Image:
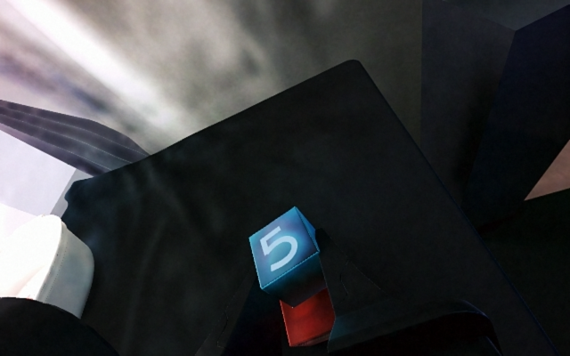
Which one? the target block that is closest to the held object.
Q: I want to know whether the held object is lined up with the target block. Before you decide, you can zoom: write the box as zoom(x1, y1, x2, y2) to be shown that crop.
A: zoom(170, 96, 430, 356)
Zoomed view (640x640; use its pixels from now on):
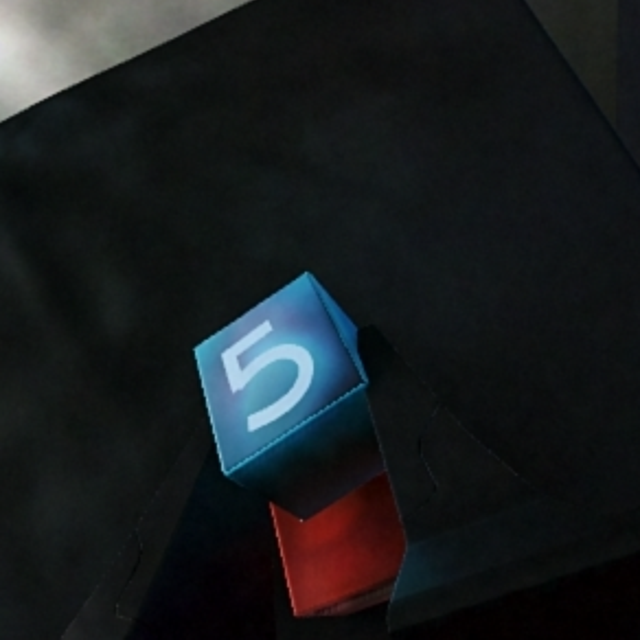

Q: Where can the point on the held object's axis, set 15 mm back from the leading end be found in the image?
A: [305, 395]

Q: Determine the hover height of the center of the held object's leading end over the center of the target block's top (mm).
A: 5.5

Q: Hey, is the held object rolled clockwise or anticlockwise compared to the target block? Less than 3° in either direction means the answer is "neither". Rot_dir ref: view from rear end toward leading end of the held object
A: Anticlockwise

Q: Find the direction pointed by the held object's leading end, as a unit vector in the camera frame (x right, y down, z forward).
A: [0.49, 0.62, 0.61]

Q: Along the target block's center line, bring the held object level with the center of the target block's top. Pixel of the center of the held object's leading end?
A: [345, 428]

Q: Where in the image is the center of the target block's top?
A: [337, 512]

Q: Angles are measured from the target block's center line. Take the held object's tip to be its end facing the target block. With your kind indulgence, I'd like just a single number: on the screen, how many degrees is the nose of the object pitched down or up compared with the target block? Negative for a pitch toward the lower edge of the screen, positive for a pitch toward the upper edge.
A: -5°

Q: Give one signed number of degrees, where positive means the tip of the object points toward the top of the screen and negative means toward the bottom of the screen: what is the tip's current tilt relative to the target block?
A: -5

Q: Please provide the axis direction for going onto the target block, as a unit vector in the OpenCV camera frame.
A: [0.42, 0.52, 0.74]

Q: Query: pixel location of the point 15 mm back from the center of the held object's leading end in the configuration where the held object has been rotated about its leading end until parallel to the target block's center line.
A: [311, 405]

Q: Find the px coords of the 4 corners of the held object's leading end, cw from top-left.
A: [264, 403], [365, 336], [426, 445], [303, 524]

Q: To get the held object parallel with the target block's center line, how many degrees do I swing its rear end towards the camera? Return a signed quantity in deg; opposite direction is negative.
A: +8

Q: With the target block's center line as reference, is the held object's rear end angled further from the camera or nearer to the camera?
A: Further

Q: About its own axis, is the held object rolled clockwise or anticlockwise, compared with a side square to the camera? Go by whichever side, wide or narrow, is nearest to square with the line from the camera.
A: Clockwise

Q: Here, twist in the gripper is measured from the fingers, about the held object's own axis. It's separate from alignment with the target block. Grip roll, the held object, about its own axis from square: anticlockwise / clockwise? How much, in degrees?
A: 11° anticlockwise

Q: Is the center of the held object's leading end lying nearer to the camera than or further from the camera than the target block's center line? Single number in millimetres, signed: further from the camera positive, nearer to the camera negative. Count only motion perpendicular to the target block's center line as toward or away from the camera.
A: +5.3
